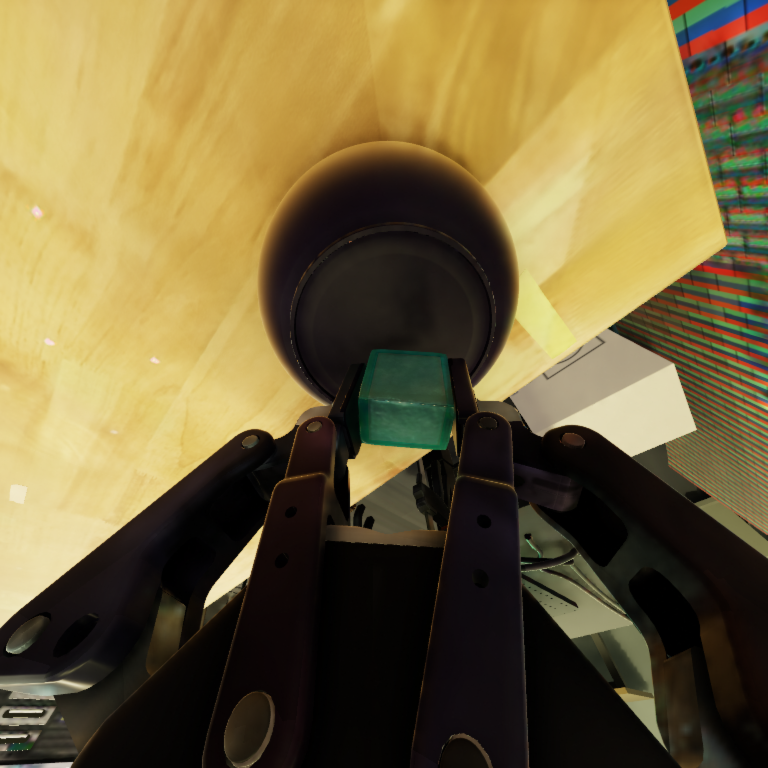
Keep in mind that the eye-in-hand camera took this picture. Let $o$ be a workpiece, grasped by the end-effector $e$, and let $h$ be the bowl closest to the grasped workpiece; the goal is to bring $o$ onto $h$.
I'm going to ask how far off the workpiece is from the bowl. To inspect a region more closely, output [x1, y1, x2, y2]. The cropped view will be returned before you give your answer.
[200, 80, 590, 470]
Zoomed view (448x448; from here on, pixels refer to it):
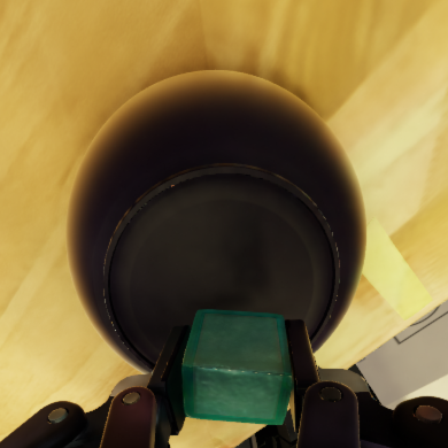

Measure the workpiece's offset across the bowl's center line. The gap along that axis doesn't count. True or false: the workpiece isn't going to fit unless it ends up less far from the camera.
True

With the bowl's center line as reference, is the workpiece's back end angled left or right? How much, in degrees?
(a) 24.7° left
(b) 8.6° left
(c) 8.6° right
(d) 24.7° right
b

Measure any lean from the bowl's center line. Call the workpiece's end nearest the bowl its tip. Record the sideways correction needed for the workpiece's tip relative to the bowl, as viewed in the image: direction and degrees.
Left, 8.6°

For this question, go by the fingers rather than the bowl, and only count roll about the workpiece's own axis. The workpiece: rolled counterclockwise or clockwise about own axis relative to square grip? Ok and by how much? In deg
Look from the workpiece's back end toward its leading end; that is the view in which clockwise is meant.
clockwise, 8.0°

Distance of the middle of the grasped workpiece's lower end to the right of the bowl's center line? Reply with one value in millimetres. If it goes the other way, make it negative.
3.5

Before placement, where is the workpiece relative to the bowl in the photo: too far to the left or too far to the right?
It's too far to the right.
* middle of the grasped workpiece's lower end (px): (238, 337)
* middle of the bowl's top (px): (222, 299)
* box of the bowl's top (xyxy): [109, 172, 333, 383]
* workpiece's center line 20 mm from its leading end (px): (236, 368)
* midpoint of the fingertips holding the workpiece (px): (238, 343)
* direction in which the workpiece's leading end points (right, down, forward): [0.10, -0.58, 0.80]
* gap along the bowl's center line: 22.1 mm
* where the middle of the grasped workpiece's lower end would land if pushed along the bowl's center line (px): (232, 311)
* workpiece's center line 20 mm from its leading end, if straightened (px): (245, 368)
